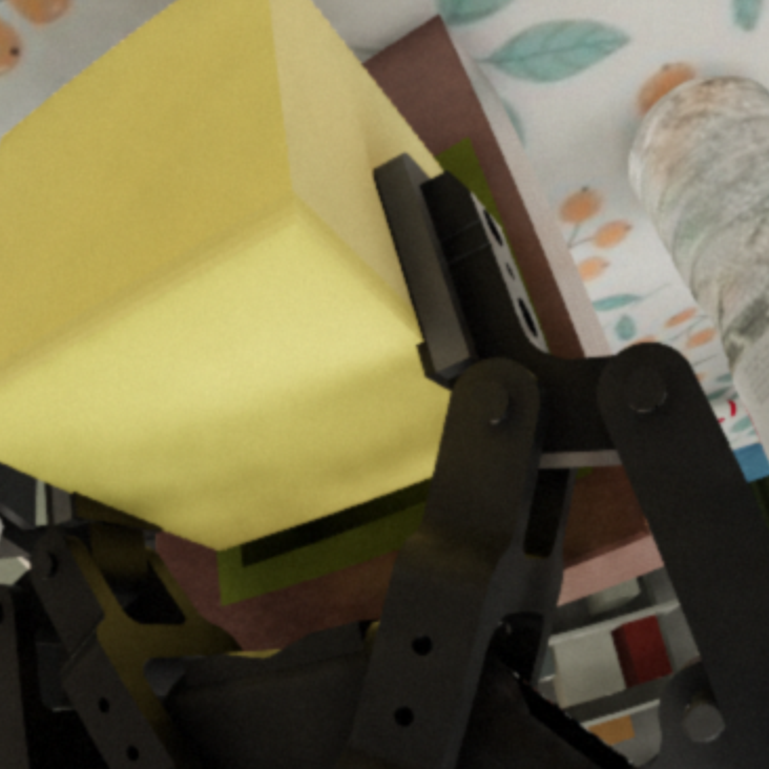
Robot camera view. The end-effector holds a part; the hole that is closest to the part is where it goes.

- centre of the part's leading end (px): (337, 357)
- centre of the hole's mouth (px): (348, 369)
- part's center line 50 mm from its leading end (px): (179, 236)
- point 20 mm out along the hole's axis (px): (295, 337)
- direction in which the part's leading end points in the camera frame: [0.53, 0.51, 0.68]
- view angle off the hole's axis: 41°
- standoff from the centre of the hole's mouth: 10.7 mm
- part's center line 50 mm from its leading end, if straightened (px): (168, 254)
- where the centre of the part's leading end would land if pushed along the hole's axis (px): (364, 373)
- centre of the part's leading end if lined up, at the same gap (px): (321, 352)
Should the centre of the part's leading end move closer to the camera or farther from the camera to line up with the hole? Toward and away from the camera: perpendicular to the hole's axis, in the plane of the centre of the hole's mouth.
farther
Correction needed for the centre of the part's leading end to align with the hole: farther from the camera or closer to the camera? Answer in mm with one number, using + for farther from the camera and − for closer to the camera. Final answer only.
4.8
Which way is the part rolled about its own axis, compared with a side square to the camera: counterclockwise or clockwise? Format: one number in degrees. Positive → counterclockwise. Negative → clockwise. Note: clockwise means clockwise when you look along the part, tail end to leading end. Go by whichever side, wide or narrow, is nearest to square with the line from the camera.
-36
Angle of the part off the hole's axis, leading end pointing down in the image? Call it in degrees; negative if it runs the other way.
4
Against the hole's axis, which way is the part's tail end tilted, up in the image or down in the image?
up
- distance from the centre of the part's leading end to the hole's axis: 4.8 mm
